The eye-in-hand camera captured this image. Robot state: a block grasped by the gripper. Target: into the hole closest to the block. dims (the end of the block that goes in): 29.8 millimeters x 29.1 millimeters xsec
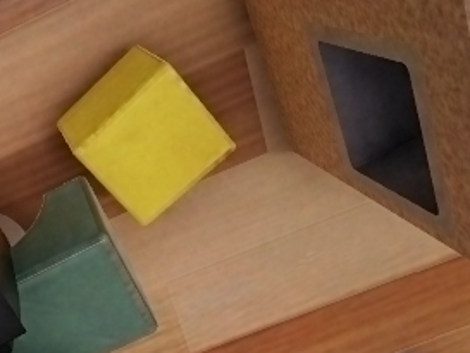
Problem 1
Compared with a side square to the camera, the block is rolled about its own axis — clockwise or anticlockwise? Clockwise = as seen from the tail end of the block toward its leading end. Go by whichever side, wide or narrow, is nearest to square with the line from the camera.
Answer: clockwise
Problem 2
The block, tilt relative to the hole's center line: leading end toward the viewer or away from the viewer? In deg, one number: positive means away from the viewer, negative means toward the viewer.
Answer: -2.8
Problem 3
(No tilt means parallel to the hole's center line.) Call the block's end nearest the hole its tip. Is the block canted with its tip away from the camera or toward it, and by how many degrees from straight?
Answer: Tip toward the camera, 2.8°
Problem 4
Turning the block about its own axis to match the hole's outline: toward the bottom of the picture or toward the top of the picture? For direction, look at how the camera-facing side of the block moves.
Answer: up
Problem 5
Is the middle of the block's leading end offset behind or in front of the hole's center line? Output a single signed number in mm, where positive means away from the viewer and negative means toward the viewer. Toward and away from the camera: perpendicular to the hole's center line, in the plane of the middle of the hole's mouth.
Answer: +4
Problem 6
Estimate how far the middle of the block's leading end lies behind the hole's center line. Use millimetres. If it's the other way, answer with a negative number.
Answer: +4
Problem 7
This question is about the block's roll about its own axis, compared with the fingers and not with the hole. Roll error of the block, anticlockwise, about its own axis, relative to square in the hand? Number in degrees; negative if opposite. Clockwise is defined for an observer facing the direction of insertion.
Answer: -8.3
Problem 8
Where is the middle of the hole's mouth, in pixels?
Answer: (375, 124)
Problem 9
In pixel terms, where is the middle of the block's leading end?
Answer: (121, 249)
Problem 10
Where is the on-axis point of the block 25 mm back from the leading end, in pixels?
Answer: (25, 297)
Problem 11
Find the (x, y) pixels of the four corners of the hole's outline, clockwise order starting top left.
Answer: (316, 40), (407, 63), (440, 218), (351, 168)
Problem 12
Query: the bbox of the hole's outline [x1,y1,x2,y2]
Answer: [316, 40, 440, 218]
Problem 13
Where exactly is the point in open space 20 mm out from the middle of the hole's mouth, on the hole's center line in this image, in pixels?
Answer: (280, 172)
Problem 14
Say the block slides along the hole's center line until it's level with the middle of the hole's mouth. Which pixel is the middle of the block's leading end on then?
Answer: (366, 126)
